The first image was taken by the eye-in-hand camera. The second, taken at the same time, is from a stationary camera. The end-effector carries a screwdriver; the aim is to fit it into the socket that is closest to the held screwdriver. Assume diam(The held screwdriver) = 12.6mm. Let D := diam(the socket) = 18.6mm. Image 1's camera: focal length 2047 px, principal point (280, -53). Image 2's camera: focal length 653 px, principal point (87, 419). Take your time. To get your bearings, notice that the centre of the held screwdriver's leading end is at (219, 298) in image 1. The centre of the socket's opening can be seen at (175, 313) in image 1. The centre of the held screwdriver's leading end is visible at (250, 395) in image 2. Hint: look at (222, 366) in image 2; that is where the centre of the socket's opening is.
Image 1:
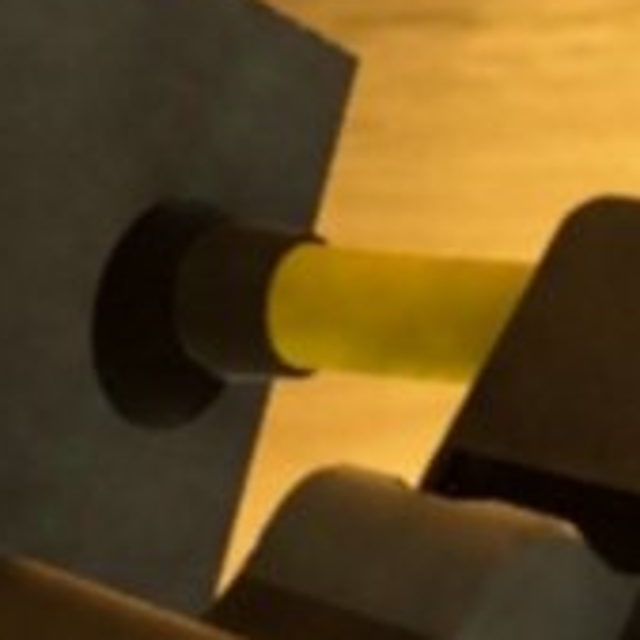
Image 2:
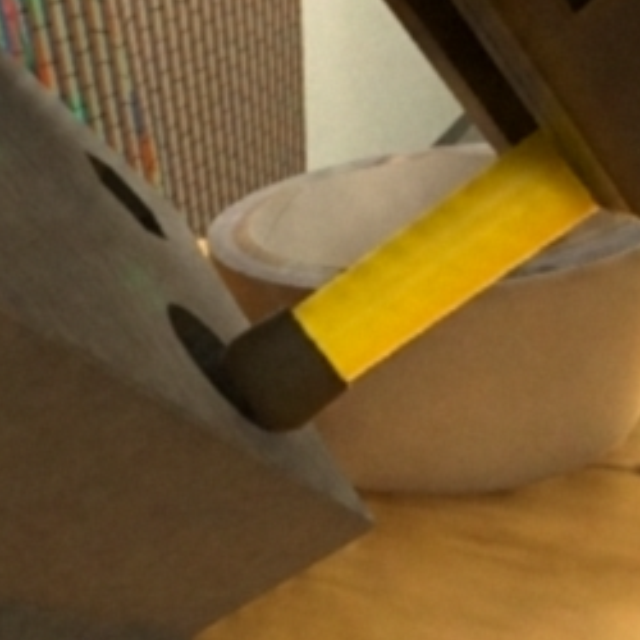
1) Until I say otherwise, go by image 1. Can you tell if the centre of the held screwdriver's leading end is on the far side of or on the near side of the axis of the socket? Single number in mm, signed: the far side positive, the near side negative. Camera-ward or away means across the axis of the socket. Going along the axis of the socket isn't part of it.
4.2
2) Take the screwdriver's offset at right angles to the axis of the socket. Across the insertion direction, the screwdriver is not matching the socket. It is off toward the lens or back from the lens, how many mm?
Back from the lens, 4.2 mm.
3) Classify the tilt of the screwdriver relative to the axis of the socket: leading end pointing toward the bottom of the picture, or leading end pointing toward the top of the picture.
down
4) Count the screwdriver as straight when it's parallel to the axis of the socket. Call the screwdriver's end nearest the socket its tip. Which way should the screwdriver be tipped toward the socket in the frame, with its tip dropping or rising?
rising
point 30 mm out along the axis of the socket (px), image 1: (494, 380)
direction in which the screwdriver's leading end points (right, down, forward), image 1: [-0.78, 0.04, 0.63]
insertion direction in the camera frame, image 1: [-0.77, -0.04, 0.64]
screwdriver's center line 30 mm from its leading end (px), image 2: (508, 211)
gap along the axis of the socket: 0.6 mm
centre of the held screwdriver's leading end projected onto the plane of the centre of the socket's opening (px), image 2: (246, 398)
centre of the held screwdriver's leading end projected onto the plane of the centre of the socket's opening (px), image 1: (213, 297)
